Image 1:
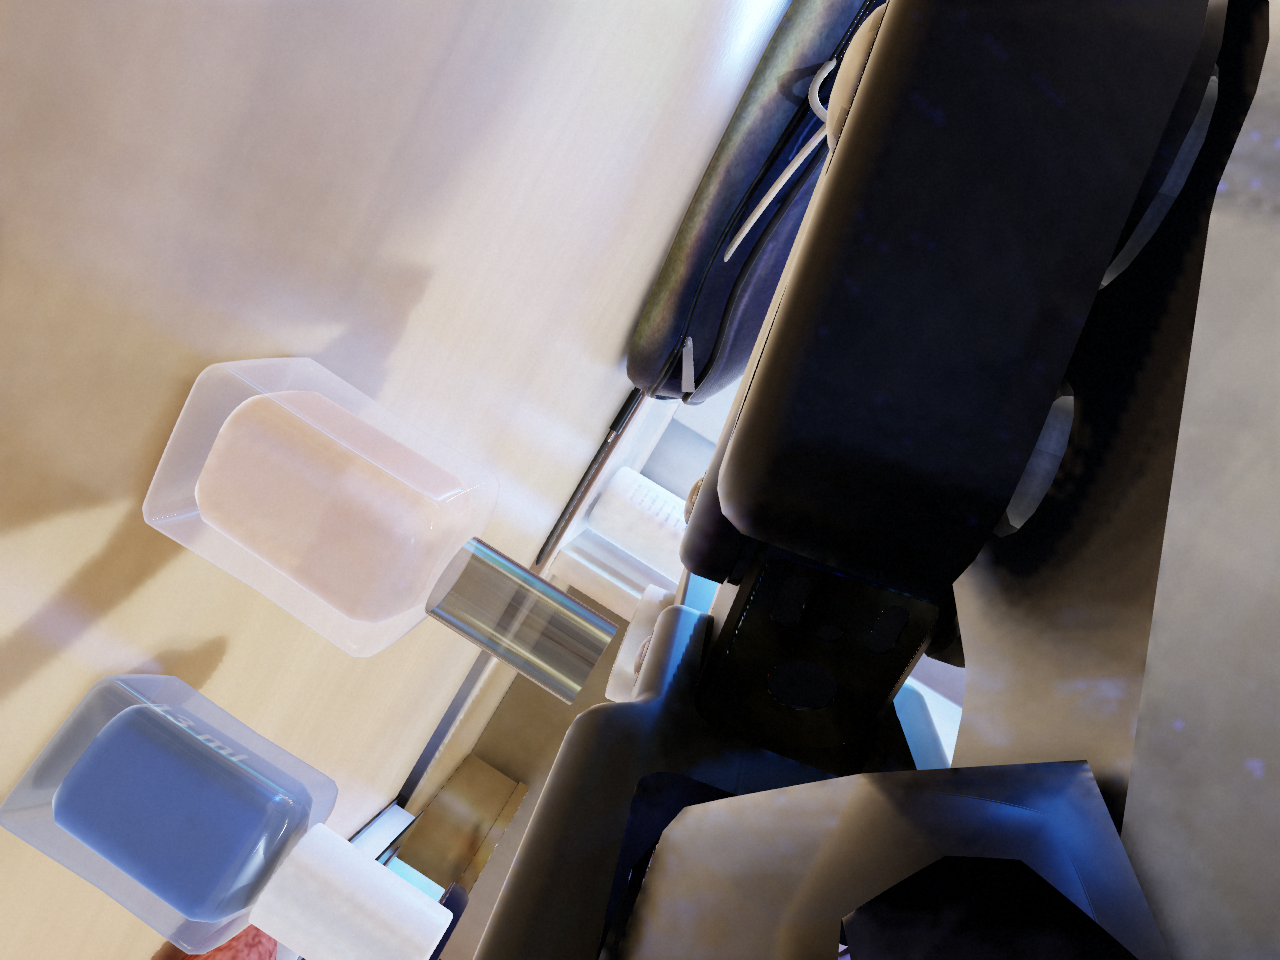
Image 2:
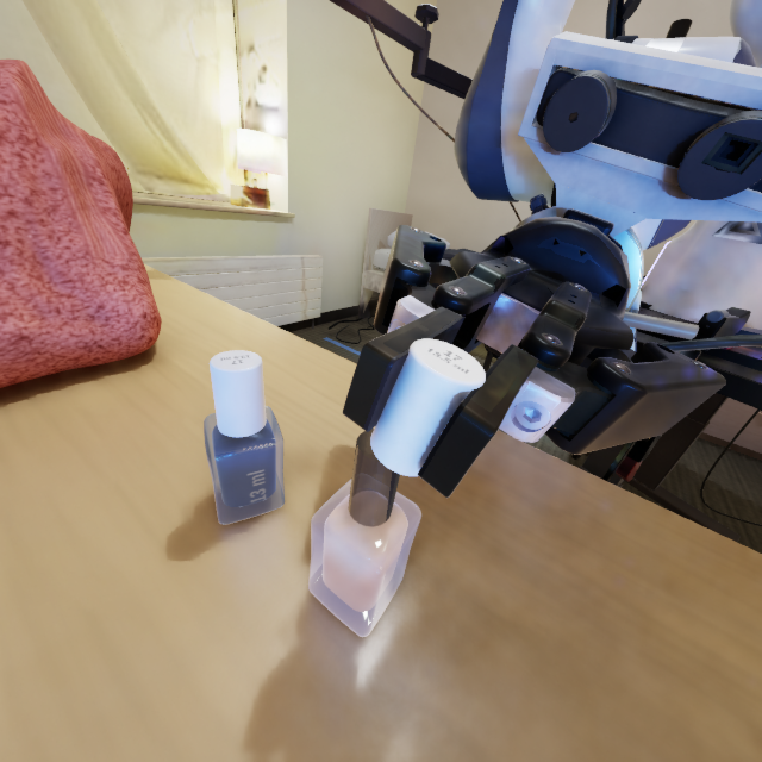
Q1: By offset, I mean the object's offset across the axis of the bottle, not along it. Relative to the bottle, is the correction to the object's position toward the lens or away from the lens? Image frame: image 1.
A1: Away from the lens
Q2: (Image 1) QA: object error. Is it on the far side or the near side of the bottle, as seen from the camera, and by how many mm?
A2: Near side, 2.7 mm
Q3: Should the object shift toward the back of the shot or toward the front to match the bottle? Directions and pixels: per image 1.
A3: Toward the back
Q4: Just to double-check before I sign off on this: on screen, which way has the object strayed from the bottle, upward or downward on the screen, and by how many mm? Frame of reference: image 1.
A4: Upward, 5.5 mm
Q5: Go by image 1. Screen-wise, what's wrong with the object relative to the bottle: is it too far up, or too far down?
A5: It's too far up on the screen.
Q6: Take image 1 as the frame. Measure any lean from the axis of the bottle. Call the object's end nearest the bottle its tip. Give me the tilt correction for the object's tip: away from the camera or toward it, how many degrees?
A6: Toward the camera, 6°
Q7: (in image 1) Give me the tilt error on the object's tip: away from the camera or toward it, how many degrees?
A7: Away from the camera, 6°
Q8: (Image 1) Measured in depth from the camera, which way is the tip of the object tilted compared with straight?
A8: Away from the camera
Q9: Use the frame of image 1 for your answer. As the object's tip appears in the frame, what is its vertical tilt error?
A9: Tip tilted down
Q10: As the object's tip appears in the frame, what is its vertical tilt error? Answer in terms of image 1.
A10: Tip tilted down
